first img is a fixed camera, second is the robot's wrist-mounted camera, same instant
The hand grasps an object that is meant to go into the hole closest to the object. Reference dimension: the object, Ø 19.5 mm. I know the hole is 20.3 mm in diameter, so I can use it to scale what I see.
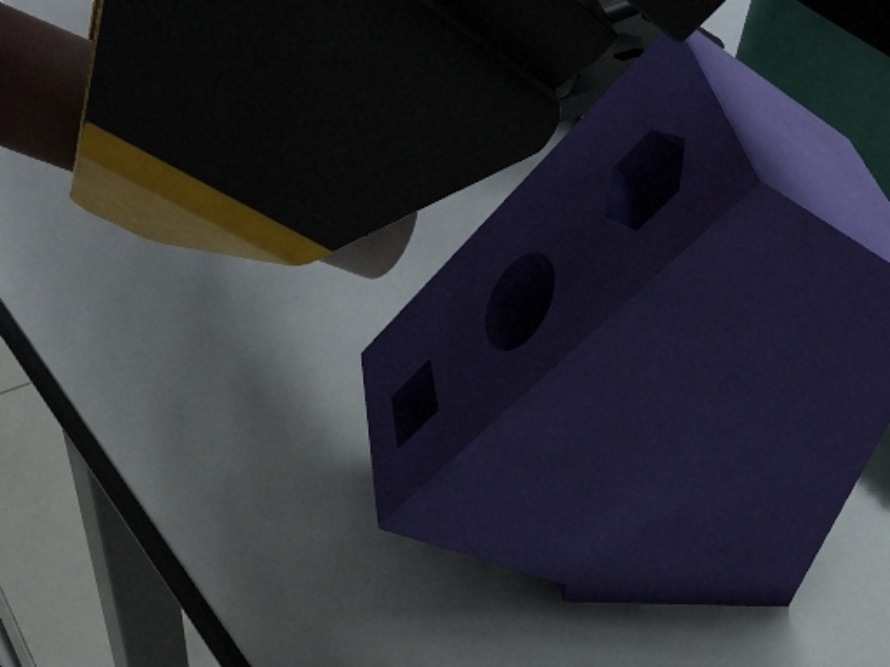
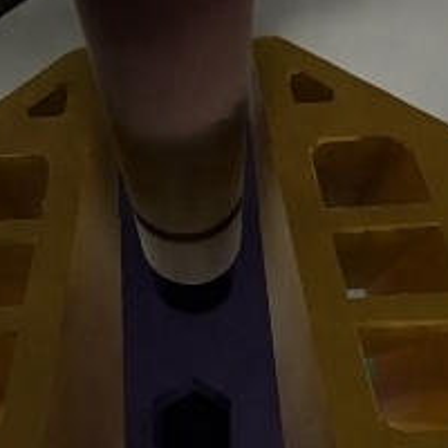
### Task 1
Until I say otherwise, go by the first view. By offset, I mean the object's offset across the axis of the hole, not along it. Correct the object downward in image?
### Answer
Yes

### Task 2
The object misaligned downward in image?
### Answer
No

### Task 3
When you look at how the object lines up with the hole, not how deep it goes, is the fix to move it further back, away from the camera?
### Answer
Yes

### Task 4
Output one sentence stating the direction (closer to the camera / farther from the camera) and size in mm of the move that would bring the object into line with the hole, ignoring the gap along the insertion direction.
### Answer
Move it 0.9 mm farther from the camera.

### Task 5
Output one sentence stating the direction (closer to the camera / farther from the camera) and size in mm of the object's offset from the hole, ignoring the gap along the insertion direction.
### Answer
The object is 0.9 mm closer to the camera.

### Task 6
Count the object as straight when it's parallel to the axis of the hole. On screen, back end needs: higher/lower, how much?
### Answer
Higher, 4°

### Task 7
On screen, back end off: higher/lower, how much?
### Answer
Lower, 4°
